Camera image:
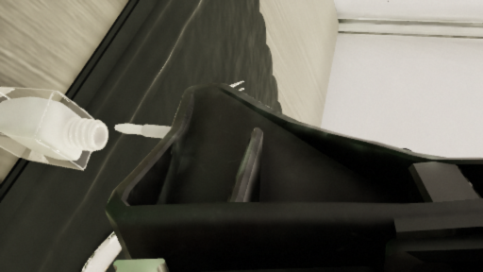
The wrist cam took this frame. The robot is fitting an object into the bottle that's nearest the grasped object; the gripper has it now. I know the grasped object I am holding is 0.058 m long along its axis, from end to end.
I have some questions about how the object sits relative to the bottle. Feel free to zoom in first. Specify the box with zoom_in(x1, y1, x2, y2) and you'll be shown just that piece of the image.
zoom_in(60, 80, 180, 200)
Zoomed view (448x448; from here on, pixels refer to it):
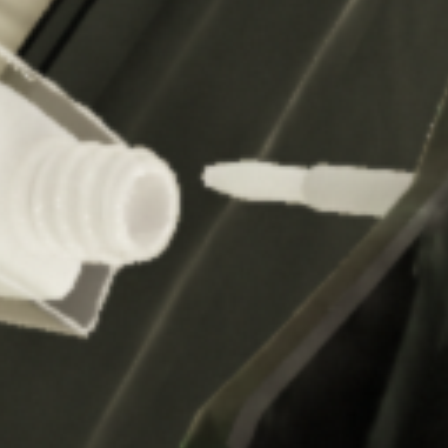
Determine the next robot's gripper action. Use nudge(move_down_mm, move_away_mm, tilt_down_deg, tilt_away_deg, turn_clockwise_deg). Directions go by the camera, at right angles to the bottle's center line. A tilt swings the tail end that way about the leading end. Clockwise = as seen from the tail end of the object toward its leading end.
nudge(3.9, -1.9, 1, 0, 0)
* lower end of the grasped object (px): (210,176)
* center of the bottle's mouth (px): (149,209)
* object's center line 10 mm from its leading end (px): (298,185)
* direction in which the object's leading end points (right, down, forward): [-0.93, -0.09, 0.35]
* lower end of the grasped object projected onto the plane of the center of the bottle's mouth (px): (166,171)
